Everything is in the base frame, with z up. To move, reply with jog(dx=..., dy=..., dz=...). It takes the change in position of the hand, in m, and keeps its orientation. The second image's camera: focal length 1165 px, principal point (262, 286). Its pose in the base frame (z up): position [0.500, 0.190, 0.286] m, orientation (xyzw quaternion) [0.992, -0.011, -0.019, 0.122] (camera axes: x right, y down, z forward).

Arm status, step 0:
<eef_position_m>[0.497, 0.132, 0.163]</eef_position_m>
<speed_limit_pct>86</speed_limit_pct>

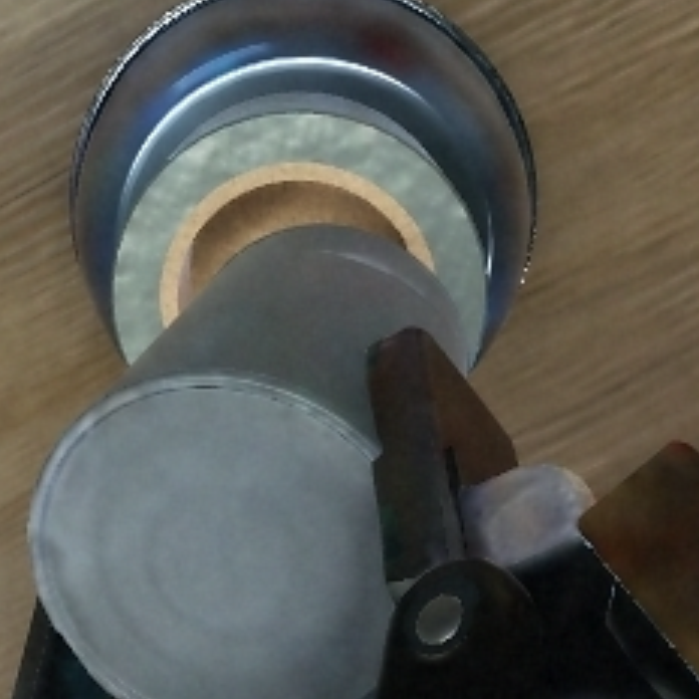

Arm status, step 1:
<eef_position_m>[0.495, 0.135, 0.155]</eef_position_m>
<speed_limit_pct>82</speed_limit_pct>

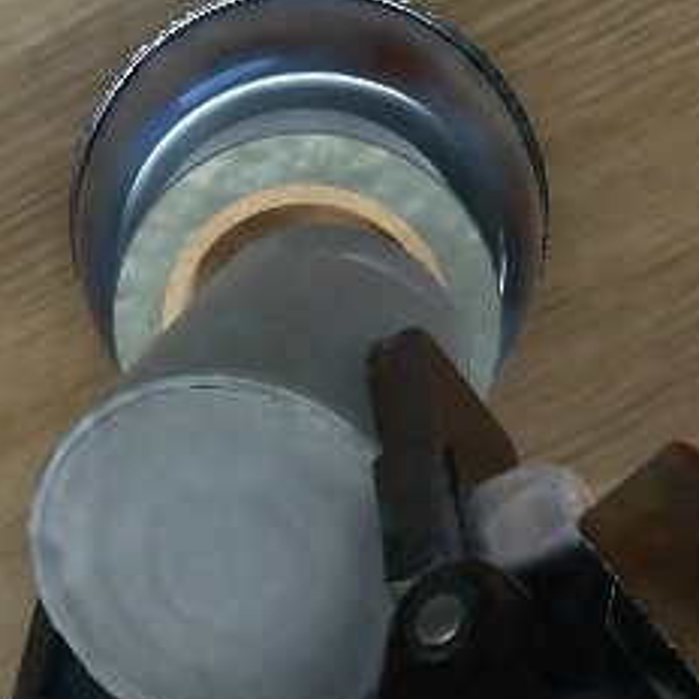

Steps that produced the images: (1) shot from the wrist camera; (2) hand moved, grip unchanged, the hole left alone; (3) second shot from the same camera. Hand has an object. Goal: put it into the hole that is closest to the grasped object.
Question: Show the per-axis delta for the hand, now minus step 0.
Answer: [-0.002, 0.003, -0.008]
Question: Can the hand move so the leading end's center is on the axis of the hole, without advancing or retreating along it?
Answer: jog(dx=-0.003, dy=-0.003, dz=0.000)
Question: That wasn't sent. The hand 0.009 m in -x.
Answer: jog(dx=-0.009, dy=0.000, dz=0.000)
